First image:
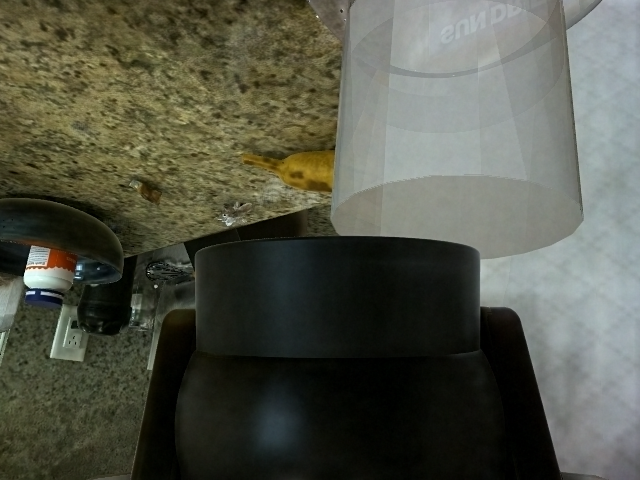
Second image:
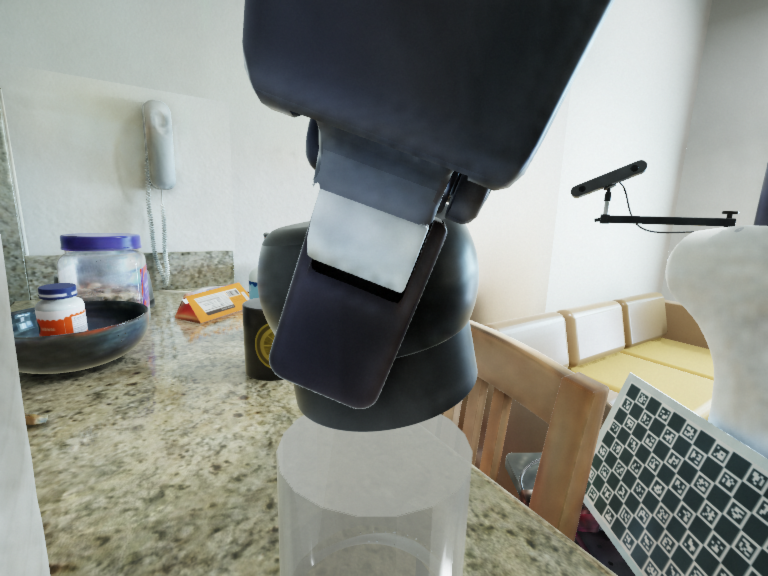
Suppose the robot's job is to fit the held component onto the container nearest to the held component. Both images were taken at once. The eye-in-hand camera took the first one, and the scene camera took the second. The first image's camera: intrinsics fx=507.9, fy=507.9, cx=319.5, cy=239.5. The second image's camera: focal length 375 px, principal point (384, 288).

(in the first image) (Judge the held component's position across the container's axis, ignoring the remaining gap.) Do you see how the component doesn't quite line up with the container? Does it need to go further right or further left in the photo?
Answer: It needs to go further right.

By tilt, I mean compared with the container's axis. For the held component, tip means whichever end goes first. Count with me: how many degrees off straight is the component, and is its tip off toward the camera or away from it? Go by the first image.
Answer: 10 degrees, toward the camera.

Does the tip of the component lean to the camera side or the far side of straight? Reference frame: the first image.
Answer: It leans to the camera side, by 10°.

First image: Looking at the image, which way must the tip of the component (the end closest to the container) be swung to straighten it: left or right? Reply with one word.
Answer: right

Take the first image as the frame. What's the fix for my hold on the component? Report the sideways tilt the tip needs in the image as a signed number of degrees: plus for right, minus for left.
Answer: 3°
